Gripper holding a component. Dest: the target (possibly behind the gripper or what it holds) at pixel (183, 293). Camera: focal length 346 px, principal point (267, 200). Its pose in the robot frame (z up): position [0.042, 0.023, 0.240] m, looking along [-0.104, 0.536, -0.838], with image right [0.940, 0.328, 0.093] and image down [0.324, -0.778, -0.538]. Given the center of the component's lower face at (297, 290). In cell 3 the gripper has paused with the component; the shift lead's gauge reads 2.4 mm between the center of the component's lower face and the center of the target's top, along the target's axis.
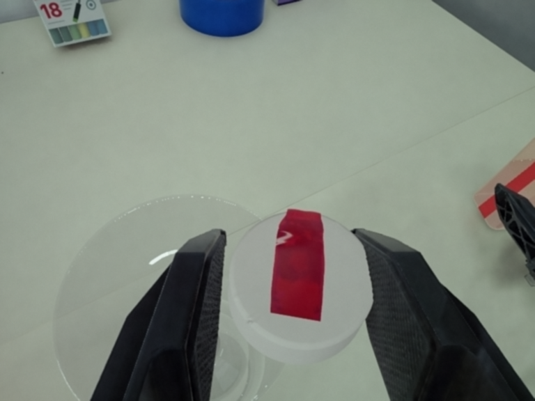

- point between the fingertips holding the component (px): (296, 234)
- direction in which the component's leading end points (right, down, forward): [-0.03, 0.56, 0.83]
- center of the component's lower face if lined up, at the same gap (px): (182, 290)
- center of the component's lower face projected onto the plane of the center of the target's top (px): (295, 292)
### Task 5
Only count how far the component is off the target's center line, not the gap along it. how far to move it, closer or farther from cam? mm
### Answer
closer, 2.8 mm
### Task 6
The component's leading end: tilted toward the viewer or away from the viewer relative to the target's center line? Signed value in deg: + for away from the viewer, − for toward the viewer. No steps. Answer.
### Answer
-1
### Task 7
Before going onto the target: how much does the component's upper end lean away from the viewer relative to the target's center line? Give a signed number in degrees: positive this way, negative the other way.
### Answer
1
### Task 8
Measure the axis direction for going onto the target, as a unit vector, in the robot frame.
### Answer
[0.00, 0.00, -1.00]
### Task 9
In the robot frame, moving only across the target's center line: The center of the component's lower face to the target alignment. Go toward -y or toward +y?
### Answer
-y
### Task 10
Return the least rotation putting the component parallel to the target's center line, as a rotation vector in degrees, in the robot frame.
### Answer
[0, 4, 0]
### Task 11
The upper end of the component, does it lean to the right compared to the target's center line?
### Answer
no
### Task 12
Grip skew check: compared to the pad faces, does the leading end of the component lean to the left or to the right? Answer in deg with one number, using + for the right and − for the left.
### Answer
0
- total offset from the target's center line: 0.0329 m
